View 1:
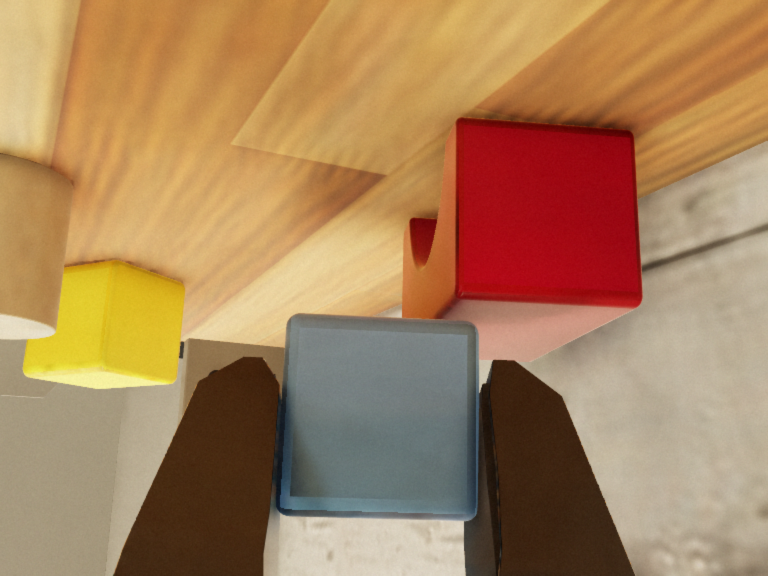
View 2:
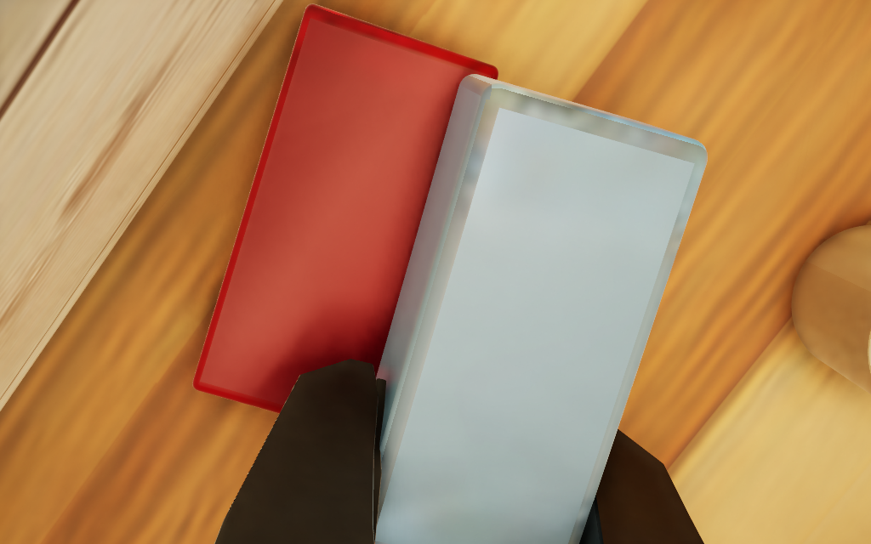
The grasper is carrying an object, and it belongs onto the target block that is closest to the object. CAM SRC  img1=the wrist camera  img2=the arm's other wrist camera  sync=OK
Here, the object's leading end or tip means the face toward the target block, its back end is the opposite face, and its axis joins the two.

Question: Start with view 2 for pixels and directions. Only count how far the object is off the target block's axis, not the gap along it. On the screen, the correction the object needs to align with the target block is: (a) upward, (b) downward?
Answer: (a) upward
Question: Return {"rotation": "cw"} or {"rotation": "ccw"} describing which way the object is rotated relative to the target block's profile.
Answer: {"rotation": "ccw"}
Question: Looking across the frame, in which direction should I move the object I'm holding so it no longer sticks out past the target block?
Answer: To the left.
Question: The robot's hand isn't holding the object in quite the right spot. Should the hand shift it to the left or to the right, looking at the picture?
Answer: It should shift it to the left.
